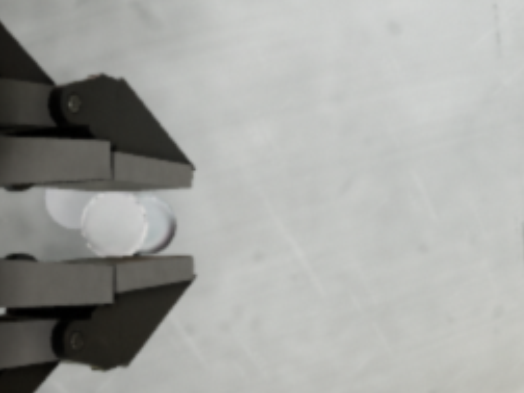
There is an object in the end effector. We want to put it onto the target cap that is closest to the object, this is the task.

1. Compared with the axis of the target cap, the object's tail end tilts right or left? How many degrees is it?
Unclear from this view: probably between 23° left and 8° right. I'd look again from closer, or from another side.

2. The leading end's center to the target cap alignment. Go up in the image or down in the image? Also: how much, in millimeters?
down, 6 mm

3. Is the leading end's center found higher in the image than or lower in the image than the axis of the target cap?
higher

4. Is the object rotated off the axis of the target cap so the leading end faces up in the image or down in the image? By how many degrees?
Unclear from this view: probably between 7° down and 39° down. A closer look or another angle would help.

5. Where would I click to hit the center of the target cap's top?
[146, 226]

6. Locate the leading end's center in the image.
[115, 224]

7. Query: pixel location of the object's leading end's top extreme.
[110, 189]

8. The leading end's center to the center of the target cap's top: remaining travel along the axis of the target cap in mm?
Unclear from nearly end-on: about 5 to 26 mm. A look from the side would settle it.

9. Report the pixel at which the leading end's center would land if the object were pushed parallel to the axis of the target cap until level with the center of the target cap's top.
[118, 209]

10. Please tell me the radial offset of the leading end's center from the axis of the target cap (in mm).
10 mm
